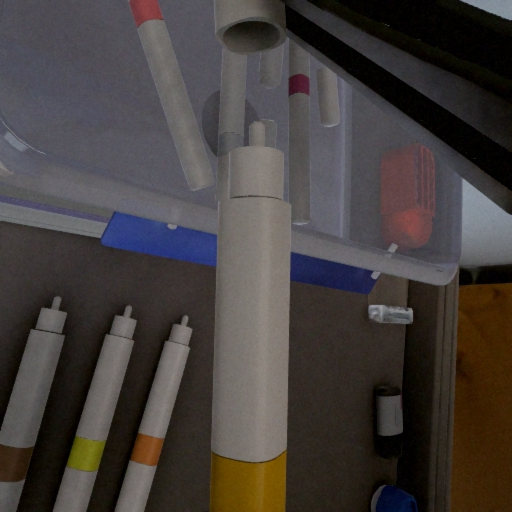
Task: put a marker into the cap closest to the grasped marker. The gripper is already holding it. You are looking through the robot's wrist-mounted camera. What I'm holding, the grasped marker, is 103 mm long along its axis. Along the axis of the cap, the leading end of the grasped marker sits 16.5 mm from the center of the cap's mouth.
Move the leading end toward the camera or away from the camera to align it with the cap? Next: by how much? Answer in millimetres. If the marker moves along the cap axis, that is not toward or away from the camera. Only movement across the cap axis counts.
Away, 0.1 mm
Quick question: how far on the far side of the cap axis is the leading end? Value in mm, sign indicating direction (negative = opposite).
-0.1
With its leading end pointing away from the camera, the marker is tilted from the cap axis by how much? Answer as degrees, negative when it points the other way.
0.2
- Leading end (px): (257, 121)
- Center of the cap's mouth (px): (251, 37)
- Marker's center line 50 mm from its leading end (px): (250, 390)
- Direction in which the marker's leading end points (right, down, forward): [0.02, -1.00, 0.06]
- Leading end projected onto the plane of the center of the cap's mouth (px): (252, 36)
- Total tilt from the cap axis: 4.5 degrees
